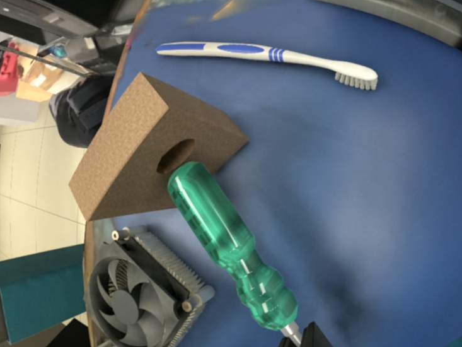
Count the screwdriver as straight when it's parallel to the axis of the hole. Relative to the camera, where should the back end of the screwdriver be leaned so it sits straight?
Toward the camera

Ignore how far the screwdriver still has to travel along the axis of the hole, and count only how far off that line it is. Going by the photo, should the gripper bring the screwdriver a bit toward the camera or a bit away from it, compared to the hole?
A bit toward the camera, 9 mm.

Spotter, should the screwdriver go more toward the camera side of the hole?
Yes

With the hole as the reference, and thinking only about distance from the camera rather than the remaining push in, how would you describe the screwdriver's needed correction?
Closer to the camera
